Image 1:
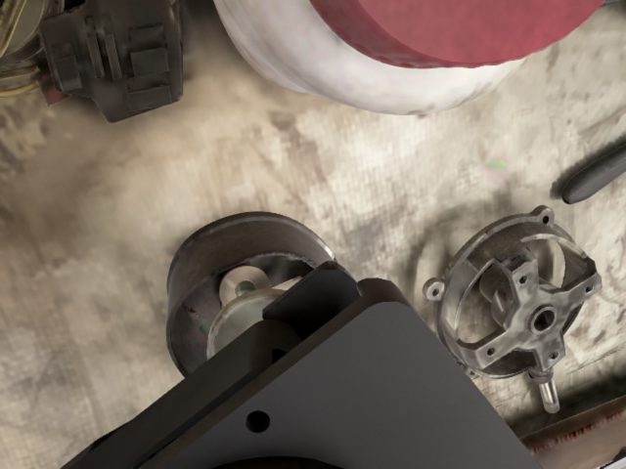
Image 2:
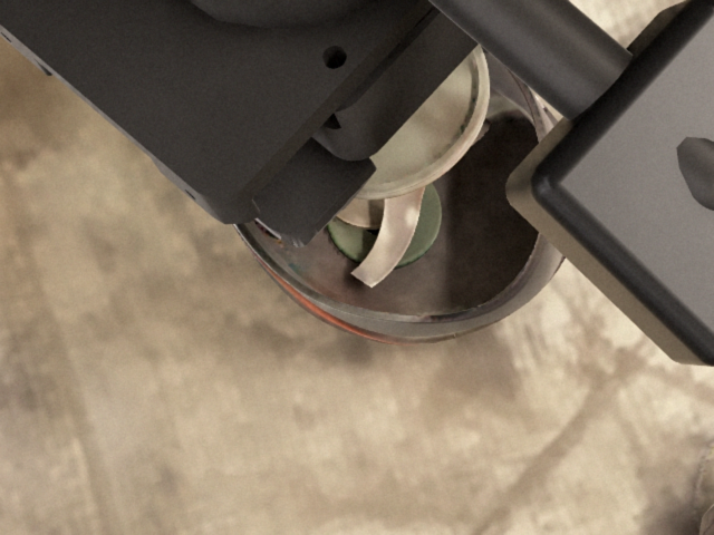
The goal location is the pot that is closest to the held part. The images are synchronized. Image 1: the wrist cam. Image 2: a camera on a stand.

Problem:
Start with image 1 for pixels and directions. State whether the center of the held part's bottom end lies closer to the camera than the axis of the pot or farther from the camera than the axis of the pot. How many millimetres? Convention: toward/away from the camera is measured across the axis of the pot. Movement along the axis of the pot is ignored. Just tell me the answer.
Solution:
Closer, 9 mm

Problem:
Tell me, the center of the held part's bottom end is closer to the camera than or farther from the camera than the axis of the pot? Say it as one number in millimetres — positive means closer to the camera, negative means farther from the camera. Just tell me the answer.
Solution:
9

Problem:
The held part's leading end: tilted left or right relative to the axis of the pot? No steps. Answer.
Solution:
Right
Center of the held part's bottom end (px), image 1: (268, 343)
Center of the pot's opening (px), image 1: (261, 338)
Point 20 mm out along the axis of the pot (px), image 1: (272, 364)
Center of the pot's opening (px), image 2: (389, 168)
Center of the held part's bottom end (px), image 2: (382, 97)
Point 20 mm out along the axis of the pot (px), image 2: (395, 138)
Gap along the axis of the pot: 20 mm
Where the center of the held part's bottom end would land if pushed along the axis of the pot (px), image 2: (376, 128)
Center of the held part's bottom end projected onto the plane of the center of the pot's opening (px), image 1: (258, 318)

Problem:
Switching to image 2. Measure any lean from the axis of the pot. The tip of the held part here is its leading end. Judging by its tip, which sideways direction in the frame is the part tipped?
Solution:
Right
